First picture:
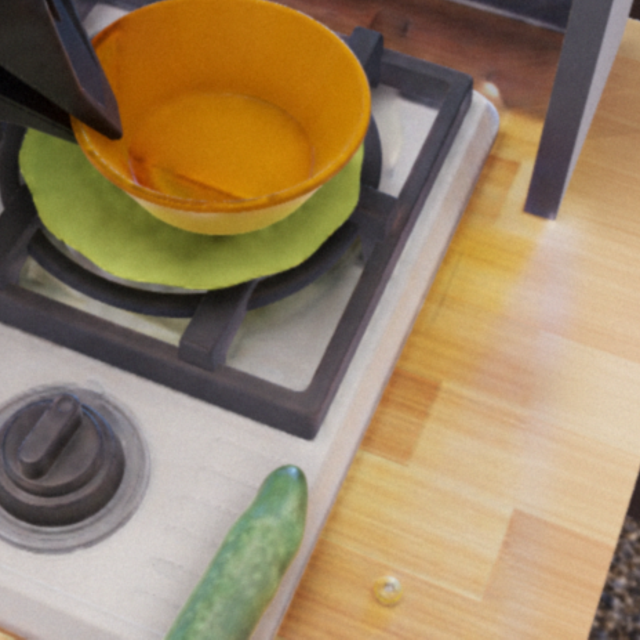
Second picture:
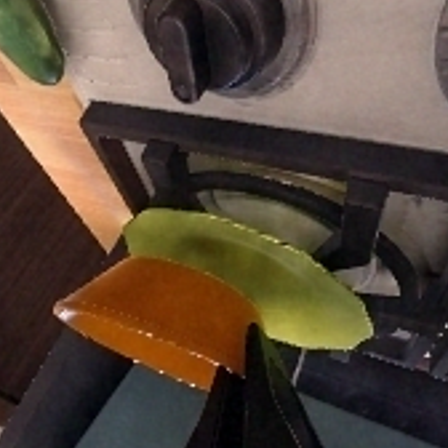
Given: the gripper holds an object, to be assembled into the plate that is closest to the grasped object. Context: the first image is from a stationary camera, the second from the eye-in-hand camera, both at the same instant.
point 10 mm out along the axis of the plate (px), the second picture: [229, 313]
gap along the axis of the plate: 11 mm
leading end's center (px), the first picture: [220, 164]
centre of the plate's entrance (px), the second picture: [239, 290]
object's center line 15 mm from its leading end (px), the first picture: [219, 125]
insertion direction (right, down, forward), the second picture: [0.40, -0.78, 0.49]
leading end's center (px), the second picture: [192, 290]
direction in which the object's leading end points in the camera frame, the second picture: [0.34, -0.82, 0.45]
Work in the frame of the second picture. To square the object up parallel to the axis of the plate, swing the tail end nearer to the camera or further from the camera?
nearer
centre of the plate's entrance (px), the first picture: [200, 143]
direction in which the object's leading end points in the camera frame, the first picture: [0.02, 0.68, 0.73]
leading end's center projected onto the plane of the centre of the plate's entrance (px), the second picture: [204, 265]
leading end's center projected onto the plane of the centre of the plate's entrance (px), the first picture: [220, 189]
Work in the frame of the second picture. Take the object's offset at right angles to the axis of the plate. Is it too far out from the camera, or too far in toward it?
Too far in toward the camera, 8 mm.
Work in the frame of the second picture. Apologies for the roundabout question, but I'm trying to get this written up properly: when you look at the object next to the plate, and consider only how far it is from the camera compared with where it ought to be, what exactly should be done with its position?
Move it farther from the camera
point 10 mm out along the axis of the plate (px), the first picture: [200, 120]
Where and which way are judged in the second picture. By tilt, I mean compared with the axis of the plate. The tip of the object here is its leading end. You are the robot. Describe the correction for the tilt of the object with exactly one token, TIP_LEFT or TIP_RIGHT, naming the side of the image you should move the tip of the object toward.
TIP_RIGHT
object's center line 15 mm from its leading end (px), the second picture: [176, 329]
